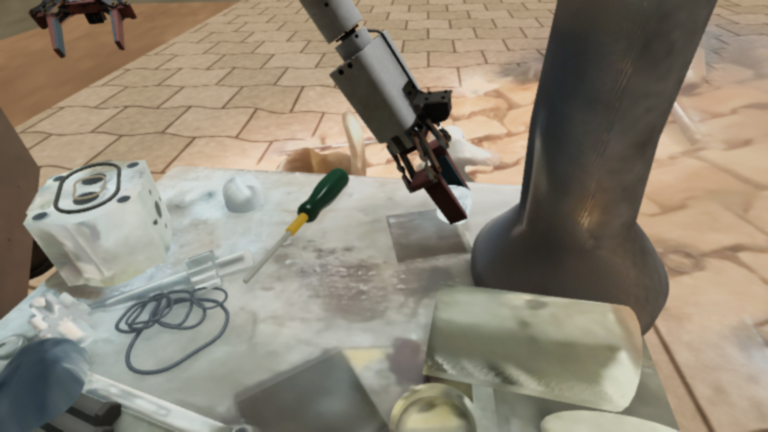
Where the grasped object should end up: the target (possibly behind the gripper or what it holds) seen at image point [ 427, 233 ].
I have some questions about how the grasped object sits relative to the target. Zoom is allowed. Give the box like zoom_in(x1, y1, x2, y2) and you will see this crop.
zoom_in(360, 70, 620, 330)
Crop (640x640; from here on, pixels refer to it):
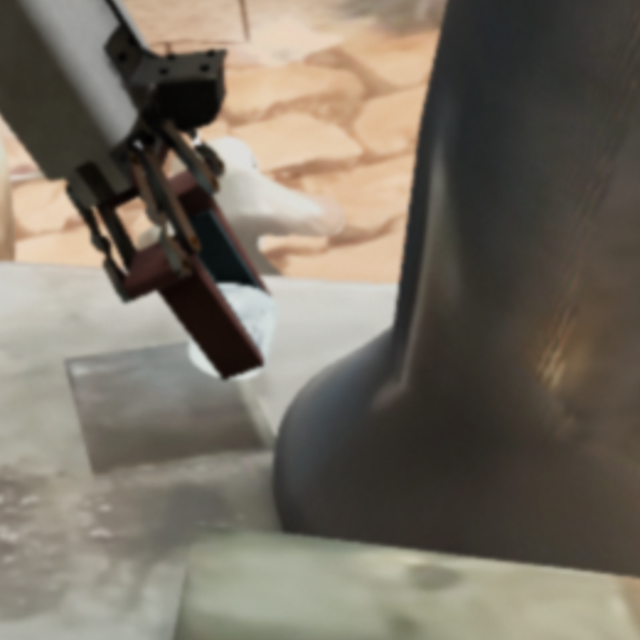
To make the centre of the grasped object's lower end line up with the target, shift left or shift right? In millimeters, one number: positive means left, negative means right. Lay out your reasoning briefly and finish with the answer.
Lower end at (228, 353), target at (165, 401)
Gap along the axis ≈ 9.7 mm
Pushed straight on, it lands at (227, 369)
Its miss has a component of 59.6 px right
Scale that way ≈ 2.15 px/mm
Offset = 59.6 / 2.15 = 27.7 mm
Answer: +27.7
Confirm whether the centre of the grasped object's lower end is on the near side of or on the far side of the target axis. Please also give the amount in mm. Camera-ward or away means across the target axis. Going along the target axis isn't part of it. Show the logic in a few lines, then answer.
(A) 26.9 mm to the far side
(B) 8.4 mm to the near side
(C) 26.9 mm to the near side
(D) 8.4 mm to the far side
Lower end at (228, 353), target at (165, 401)
Gap along the axis ≈ 9.7 mm
Pushed straight on, it lands at (227, 369)
Its miss has a component of 36.0 px to the far side
Scale that way ≈ 1.34 px/mm
Offset = 36.0 / 1.34 = 26.9 mm
Answer: A
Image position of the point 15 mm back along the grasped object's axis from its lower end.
(233, 328)
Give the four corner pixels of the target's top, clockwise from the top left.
(61, 356), (226, 336), (283, 452), (93, 478)
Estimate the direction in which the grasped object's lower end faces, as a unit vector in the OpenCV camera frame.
[-0.03, 0.79, 0.62]
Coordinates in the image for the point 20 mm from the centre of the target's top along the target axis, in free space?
(167, 367)
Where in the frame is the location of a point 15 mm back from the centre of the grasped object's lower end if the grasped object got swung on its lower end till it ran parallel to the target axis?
(231, 328)
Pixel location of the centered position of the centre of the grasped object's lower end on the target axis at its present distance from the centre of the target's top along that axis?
(166, 385)
